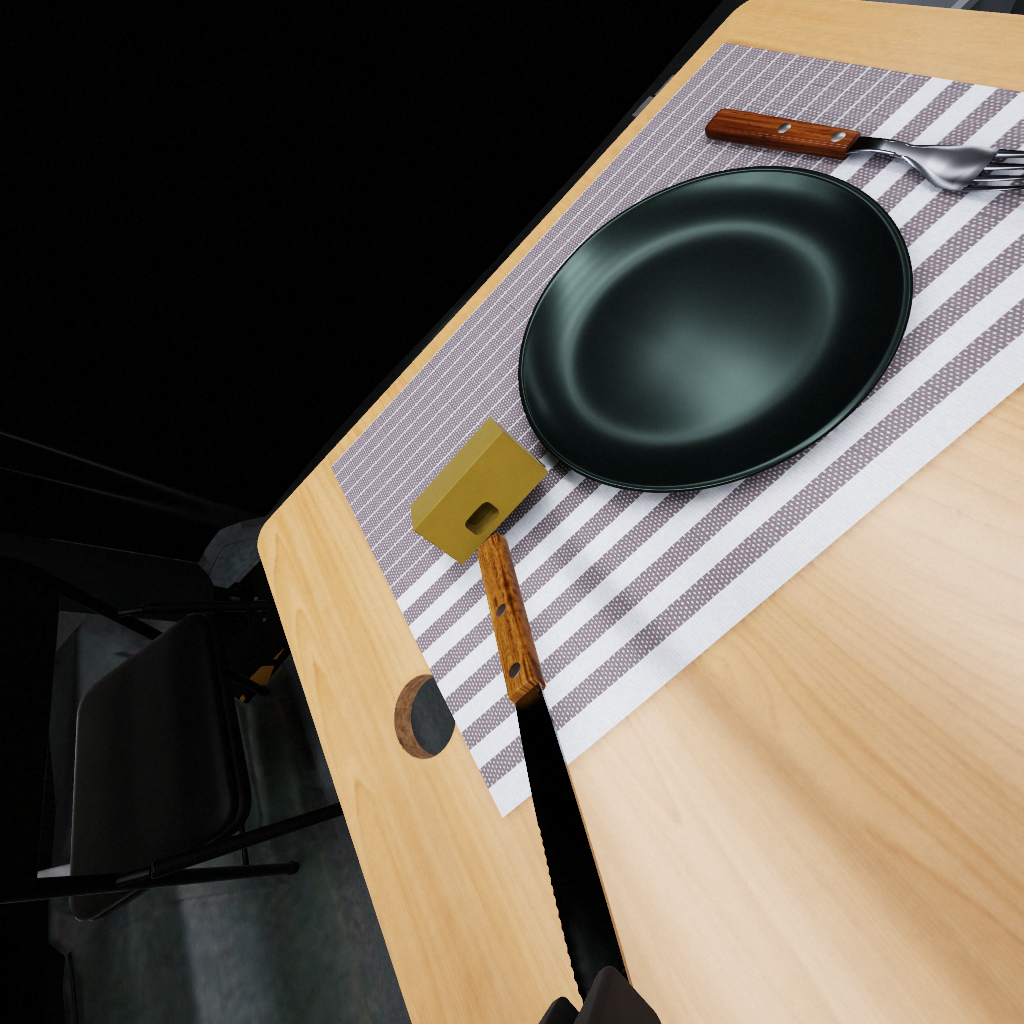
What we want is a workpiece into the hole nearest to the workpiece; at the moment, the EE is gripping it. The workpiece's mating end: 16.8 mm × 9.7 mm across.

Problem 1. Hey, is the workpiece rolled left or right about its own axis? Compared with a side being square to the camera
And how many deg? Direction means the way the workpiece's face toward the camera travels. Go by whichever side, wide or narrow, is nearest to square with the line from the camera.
35° left
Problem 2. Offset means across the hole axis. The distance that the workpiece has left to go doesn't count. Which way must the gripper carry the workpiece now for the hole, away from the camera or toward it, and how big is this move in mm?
Toward the camera, 6.7 mm.
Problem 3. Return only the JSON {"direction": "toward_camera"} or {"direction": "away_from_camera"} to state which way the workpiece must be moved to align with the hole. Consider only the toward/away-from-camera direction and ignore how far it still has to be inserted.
{"direction": "toward_camera"}
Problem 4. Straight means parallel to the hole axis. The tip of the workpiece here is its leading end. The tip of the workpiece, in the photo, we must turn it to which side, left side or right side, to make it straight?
left
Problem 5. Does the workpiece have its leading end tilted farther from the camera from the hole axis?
no
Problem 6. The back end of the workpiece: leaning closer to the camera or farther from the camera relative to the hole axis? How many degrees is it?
5° farther
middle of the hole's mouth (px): [482, 518]
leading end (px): [491, 543]
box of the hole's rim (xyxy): [465, 502, 499, 534]
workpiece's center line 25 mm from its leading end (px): [498, 571]
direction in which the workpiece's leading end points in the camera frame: [-0.18, -0.49, 0.86]
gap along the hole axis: 18.6 mm
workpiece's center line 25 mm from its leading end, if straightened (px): [500, 566]
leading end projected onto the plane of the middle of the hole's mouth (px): [485, 529]
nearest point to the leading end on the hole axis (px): [488, 532]
